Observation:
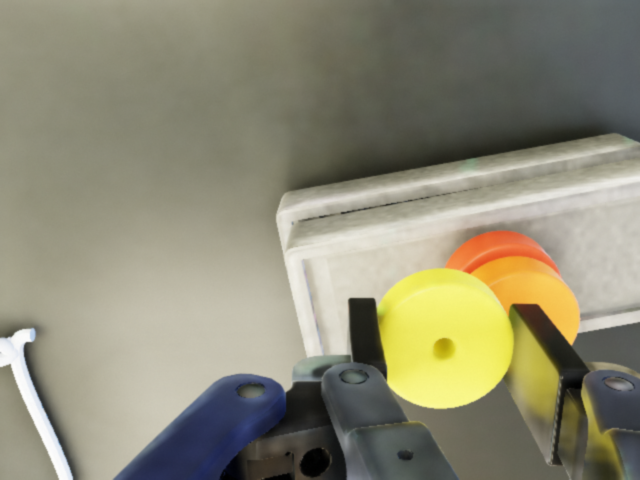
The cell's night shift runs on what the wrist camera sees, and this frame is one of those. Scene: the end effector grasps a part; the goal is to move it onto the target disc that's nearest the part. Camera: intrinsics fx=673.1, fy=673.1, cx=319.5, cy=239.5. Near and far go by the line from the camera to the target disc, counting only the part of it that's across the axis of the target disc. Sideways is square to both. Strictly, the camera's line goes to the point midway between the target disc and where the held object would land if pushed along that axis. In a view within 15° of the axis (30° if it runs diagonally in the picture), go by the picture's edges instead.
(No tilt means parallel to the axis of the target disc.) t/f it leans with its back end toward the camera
true
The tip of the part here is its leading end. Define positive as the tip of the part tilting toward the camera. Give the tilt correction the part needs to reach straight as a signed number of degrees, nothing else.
5
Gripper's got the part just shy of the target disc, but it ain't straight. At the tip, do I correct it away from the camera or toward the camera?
Toward
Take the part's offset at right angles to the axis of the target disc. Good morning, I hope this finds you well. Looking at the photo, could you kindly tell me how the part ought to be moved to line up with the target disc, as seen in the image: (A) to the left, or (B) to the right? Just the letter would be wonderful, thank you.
B
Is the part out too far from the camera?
No
